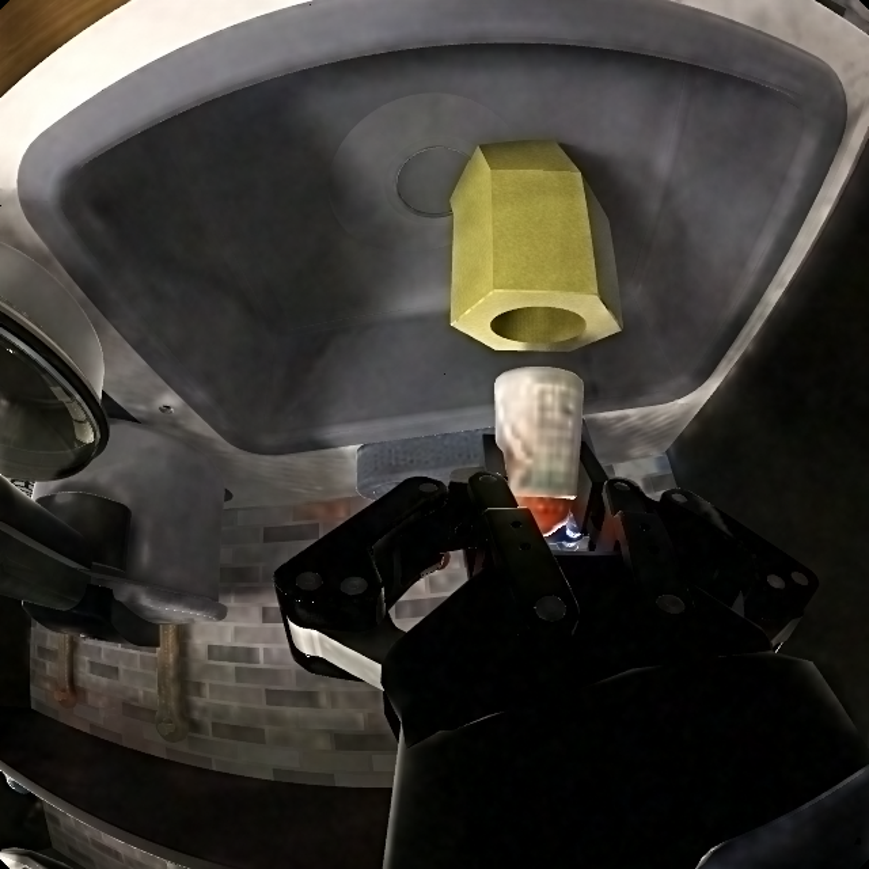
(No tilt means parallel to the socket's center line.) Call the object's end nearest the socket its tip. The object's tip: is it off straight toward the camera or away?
Away, by 3°.
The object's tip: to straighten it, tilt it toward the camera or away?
Toward, by 3°.
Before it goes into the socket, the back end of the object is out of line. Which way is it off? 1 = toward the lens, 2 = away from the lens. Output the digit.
1
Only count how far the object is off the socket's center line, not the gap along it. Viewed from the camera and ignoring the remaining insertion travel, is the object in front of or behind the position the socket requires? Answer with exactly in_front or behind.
behind
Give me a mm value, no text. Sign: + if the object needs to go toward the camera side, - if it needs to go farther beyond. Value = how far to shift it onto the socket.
11
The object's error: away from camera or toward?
Away from the camera.
